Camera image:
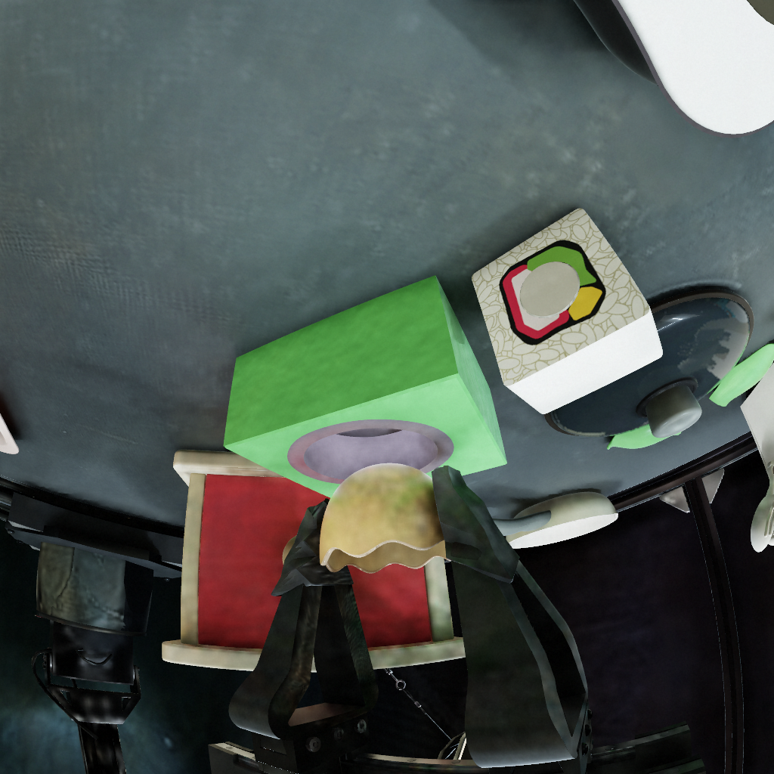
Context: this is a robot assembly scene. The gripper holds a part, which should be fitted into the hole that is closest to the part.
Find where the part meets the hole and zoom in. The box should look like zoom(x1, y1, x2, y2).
zoom(250, 350, 520, 620)
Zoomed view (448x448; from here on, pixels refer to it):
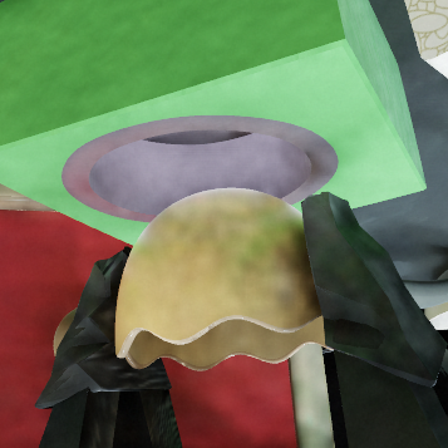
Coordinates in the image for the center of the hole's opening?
(200, 180)
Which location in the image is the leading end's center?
(222, 196)
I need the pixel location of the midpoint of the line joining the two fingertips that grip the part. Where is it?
(218, 222)
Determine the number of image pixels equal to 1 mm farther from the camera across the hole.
2.0
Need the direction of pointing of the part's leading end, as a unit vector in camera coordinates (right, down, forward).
[-0.08, -0.83, 0.55]
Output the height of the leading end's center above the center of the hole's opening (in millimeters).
2.9 mm
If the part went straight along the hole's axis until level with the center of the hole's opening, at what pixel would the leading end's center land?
(221, 182)
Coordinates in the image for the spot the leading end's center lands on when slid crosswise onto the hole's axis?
(201, 194)
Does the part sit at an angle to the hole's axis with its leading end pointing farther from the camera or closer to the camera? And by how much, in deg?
farther, 1 deg
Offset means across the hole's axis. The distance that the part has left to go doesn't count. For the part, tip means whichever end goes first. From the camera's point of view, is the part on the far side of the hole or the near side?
The far side
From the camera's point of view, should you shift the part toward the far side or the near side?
The near side
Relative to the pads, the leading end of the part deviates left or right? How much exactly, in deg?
right, 1 deg
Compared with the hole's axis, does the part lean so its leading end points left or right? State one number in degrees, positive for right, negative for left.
0
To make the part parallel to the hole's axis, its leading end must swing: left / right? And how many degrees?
0 deg
